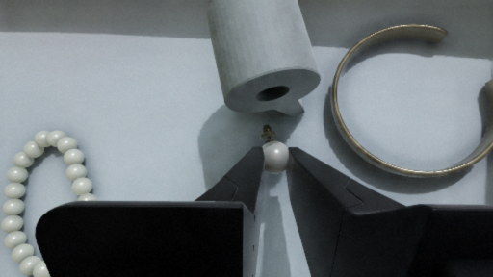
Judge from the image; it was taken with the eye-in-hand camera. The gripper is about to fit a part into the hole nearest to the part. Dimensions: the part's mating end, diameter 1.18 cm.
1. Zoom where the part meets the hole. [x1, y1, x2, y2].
[200, 30, 330, 160]
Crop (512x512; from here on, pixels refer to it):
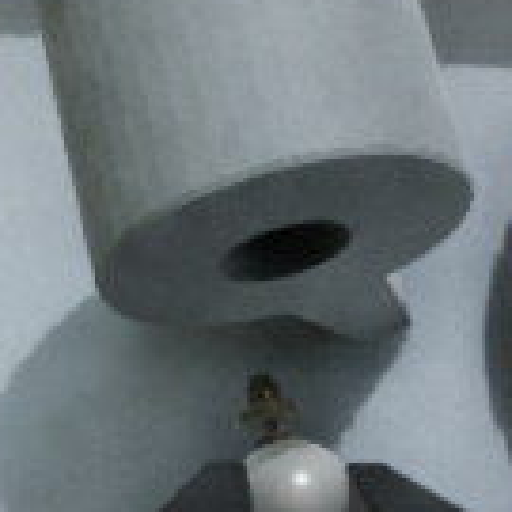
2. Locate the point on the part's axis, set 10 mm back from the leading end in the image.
[282, 466]
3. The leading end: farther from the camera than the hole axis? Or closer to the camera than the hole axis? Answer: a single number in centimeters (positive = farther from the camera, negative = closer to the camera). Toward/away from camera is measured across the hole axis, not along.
1.5
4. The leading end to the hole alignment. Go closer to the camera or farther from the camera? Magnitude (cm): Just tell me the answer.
closer, 1.5 cm
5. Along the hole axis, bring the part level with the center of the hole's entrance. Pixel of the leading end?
[243, 316]
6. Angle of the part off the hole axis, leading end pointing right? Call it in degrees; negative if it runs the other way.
-1
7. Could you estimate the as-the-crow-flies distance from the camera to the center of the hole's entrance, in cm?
10.1 cm
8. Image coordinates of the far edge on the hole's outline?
[289, 276]
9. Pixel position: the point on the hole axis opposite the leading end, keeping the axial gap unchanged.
[303, 322]
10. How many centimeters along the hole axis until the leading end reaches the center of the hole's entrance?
0.7 cm
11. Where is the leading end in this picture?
[258, 377]
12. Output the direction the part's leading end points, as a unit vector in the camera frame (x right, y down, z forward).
[-0.23, -0.93, 0.30]
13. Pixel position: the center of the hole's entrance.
[284, 253]
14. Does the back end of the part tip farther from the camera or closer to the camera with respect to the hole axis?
closer
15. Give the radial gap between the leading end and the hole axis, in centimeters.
1.6 cm
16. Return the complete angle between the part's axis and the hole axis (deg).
4 degrees
